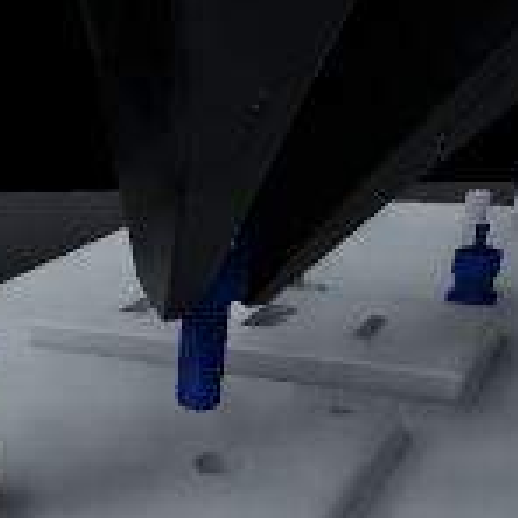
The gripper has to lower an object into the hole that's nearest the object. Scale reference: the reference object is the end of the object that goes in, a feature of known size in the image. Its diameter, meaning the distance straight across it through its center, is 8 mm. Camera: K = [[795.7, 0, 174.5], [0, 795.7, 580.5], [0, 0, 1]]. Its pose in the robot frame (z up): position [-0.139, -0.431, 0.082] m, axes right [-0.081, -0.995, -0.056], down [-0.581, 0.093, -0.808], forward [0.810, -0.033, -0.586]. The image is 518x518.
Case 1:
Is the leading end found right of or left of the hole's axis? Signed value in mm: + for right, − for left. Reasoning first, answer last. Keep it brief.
Leading end at (198, 399), hole at (219, 461)
Gap along the axis ≈ 10.0 mm
Pushed straight in, it lands at (200, 449)
Its miss has a component of 19.2 px left
Scale that way ≈ 5.43 px/mm
Offset = 19.2 / 5.43 = 3.5 mm
Answer: -3.5

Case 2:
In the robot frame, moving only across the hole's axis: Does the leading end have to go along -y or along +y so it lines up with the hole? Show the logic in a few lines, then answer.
Move right ≈ 3.5 mm, along [-0.10, -0.99, 0.00]
Move farther from the camera ≈ -5.2 mm, along [0.99, -0.10, 0.00]
y: 3.5 × -0.99 + -5.2 × -0.1 = -2.9 mm
Answer: -y

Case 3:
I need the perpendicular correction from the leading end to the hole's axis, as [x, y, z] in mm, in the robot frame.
[-5.6, -3.0, 0.0]

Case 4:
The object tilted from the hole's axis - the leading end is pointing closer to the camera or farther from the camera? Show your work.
If it were straight, the object would be seen about 67° from end-on
It's seen about 60° from end-on
Its upper end leans 67 - 60 = 7° closer to the camera, so its leading end points farther from the camera
Answer: Farther

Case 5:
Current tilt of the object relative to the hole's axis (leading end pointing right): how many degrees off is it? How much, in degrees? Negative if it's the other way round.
-6

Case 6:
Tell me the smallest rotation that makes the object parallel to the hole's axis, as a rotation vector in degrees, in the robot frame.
[-6, 8, 0]

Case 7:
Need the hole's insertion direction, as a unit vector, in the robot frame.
[0.00, 0.00, -1.00]

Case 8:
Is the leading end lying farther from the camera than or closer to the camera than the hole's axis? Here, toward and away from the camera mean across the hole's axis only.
Farther

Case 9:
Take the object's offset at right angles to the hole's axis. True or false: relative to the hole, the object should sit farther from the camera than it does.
False
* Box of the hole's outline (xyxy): [195, 450, 244, 473]
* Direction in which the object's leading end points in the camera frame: [-0.06, 0.73, 0.68]
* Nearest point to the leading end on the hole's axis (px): (218, 410)
